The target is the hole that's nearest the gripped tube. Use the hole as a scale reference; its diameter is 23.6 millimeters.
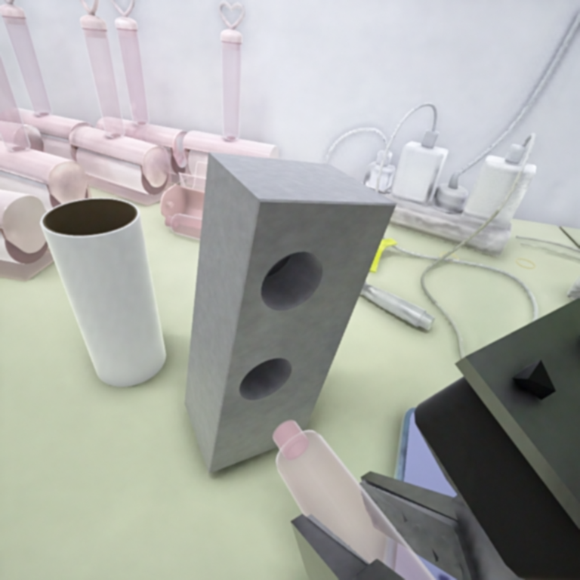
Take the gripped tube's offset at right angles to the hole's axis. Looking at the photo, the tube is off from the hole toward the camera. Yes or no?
No
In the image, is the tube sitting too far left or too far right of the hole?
Left
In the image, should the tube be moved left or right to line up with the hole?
Right
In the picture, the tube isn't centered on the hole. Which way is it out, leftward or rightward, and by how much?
Leftward, 4 mm
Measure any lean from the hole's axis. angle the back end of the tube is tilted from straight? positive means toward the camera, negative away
+7°
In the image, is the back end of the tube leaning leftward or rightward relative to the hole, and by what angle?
Rightward, 5°
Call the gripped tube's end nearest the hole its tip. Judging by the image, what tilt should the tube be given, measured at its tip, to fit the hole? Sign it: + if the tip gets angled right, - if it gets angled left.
5°
